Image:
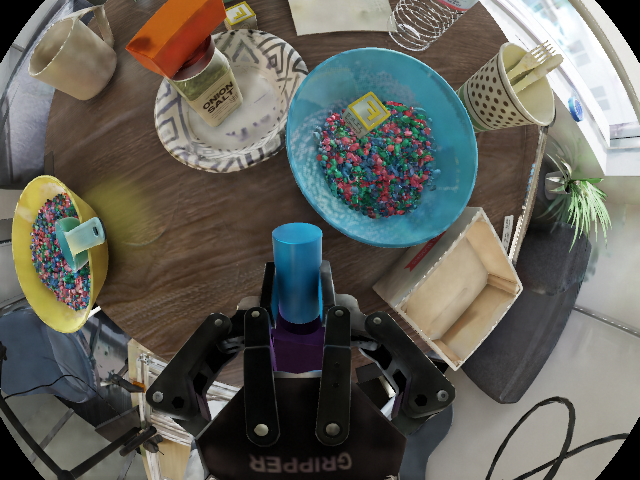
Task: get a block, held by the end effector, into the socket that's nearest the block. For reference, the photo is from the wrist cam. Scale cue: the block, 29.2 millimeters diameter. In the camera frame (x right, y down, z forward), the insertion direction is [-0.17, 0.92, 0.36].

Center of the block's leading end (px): [300, 309]
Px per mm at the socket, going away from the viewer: 0.8
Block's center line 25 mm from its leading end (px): [298, 280]
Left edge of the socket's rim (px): [278, 317]

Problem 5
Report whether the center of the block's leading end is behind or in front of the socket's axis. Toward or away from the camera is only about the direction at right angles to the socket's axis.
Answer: In front

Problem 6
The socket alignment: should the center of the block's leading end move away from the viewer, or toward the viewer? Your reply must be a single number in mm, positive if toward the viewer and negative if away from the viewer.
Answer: -6.8
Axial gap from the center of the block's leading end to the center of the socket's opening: 15.8 mm

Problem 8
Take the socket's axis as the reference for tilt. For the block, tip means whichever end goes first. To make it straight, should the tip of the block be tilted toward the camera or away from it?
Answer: The tip should be tilted 5.1° toward the camera.

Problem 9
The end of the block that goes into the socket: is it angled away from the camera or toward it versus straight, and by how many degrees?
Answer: Away from the camera, 5.1°
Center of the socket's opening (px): [299, 320]
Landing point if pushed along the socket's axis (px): [297, 326]
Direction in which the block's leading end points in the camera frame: [-0.01, 0.90, 0.44]
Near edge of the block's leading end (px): [298, 324]
